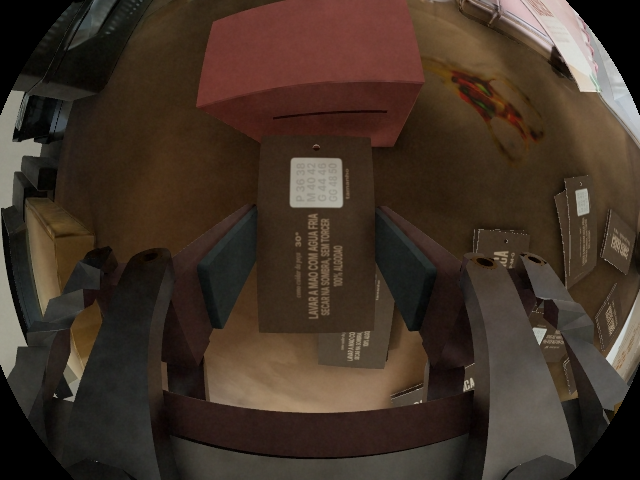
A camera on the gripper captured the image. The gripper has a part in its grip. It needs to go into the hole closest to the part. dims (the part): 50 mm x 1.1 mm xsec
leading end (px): (316, 135)
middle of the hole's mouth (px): (327, 112)
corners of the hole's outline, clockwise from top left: (270, 117), (387, 110), (386, 112), (273, 119)
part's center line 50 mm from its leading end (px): (316, 246)
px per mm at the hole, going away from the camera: 0.9
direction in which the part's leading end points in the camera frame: [0.00, -1.00, 0.04]
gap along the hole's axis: 9.0 mm
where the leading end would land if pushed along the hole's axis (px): (316, 117)

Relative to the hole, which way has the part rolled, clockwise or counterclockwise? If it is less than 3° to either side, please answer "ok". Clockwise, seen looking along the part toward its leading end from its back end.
clockwise

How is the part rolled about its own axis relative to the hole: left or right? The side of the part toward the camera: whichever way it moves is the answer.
right

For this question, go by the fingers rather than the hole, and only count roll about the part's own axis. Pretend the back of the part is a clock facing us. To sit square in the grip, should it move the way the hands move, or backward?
It should move backward, 2°.

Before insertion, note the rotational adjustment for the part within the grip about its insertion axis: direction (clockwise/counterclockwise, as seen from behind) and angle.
Counterclockwise, 2°

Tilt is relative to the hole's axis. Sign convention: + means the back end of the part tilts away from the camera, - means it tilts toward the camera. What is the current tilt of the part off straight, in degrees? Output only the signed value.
-10

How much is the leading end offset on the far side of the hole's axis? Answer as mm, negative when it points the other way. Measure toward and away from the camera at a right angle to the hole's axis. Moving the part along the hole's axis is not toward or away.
5.6

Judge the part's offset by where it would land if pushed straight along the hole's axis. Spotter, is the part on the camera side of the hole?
No

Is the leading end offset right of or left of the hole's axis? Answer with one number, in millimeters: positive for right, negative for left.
-5.1
